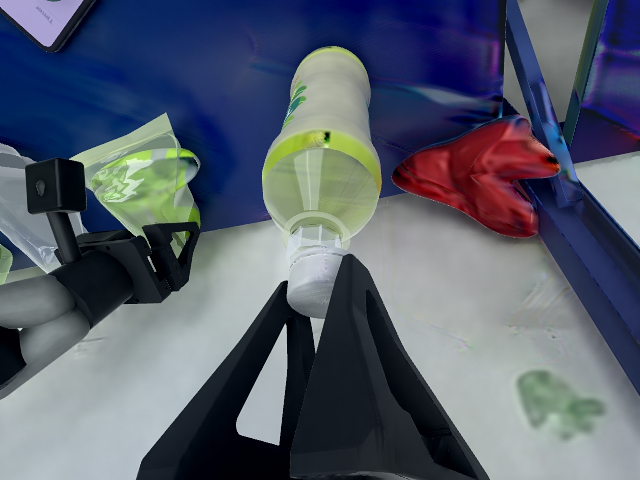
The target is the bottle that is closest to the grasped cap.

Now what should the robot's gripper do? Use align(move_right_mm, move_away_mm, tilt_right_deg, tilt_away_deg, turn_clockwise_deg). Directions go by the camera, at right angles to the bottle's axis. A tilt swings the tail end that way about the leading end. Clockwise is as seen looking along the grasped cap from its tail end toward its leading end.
align(-5.3, 0.1, 0, -5, 0)

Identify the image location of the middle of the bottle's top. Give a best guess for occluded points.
[314, 261]

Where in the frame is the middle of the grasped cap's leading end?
[325, 269]

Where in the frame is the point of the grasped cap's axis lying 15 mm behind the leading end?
[324, 300]

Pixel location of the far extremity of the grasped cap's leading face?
[324, 289]

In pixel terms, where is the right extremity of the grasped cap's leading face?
[362, 271]

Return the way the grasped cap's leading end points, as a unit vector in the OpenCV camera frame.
[0.04, -0.75, 0.66]

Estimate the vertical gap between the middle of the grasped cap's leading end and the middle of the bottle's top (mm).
4.0 mm

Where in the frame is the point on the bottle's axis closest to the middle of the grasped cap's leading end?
[313, 268]

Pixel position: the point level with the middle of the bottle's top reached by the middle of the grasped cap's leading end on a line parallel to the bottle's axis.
[326, 262]
